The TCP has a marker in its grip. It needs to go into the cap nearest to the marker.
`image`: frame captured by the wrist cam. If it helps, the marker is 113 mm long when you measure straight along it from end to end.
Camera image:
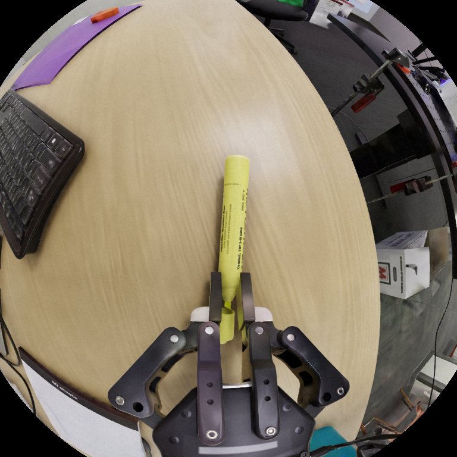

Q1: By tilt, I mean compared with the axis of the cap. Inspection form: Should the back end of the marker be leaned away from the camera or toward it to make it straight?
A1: The back end should be leaned 6° away from the camera.

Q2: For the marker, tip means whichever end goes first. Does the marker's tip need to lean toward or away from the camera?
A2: It needs to lean toward the camera.

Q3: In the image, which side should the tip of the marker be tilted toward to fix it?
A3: Left
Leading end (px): (228, 308)
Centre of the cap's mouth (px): (225, 311)
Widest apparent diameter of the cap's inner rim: 17 px
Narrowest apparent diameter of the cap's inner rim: 6 px
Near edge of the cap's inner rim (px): (224, 314)
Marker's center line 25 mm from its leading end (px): (230, 278)
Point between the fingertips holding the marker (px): (228, 280)
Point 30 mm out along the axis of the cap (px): (230, 273)
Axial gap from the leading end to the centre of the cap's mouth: 0.0022 m
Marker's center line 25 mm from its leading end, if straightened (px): (232, 277)
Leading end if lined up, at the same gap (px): (225, 308)
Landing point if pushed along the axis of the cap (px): (228, 311)
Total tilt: 7 deg
